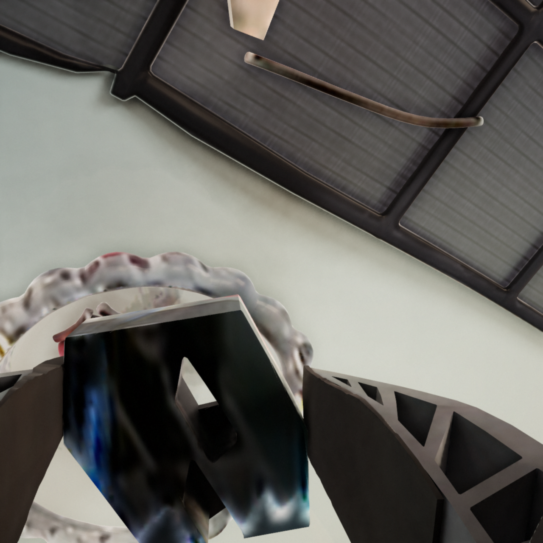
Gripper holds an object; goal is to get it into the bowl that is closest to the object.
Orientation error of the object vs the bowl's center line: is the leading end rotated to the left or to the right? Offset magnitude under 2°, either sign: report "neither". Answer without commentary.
Right

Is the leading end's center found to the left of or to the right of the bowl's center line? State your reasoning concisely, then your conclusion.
Leading end at [193, 408], bowl at [145, 428]
Gap along the axis ≈ 10.3 mm
Pushed straight in, it lands at [188, 380]
Its miss has a component of 48.8 px to the right
Scale that way ≈ 4.25 px/mm
Offset = 48.8 / 4.25 = 11.5 mm
So: Right

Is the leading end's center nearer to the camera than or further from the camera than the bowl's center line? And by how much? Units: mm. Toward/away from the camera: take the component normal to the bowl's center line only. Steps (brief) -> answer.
Leading end at [193, 408], bowl at [145, 428]
Gap along the axis ≈ 10.3 mm
Pushed straight in, it lands at [188, 380]
Its miss has a component of 39.4 px nearer to the camera
Scale that way ≈ 3.3 px/mm
Offset = 39.4 / 3.3 = 11.9 mm
So: Nearer, 11.9 mm

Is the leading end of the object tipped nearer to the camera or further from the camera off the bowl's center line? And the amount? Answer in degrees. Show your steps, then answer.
If it were straight, the object would be seen about 40° from end-on
It's seen about 22° from end-on
Its rear end leans 40 - 22 = 18° nearer to the camera, so its leading end points further from the camera
So: Further, 18°

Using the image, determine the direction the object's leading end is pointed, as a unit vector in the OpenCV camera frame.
[-0.13, -0.15, 0.98]

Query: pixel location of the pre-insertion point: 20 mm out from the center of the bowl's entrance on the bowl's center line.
[151, 491]

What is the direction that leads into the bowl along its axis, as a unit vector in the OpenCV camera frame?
[-0.25, -0.43, 0.87]

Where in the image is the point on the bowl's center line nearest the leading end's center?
[148, 458]

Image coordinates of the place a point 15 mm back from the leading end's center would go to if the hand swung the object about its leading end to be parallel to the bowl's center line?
[203, 455]
